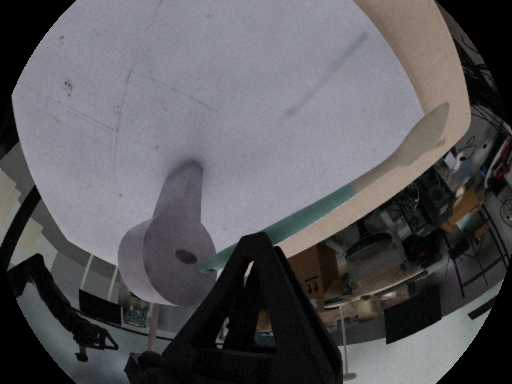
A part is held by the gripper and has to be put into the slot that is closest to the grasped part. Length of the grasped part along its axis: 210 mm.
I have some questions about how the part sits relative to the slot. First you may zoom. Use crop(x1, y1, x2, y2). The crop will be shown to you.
crop(160, 230, 260, 330)
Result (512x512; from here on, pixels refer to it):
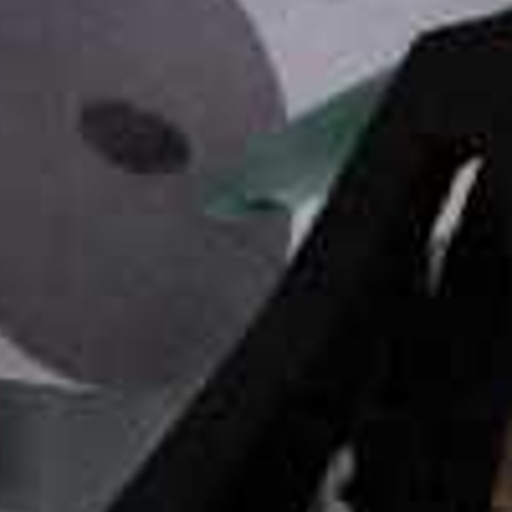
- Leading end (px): (205, 206)
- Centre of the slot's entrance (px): (136, 139)
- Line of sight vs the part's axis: 52°
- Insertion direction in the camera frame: [-0.87, 0.33, 0.36]
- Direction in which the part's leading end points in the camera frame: [-0.85, 0.50, 0.18]
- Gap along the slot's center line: 7.1 mm
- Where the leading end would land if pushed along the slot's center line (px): (169, 210)
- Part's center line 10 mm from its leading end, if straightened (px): (261, 199)

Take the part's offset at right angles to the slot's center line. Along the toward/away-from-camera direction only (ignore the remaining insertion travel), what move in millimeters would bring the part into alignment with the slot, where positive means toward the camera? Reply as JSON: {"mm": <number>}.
{"mm": 3.6}

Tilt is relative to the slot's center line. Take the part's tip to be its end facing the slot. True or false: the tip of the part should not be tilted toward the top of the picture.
False

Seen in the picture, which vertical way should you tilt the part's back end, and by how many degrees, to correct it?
Down, 13°

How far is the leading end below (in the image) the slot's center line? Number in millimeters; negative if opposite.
10.3

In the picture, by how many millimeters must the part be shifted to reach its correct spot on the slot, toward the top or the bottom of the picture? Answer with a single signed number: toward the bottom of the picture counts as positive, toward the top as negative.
-10.3 mm
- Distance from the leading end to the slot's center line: 10.9 mm
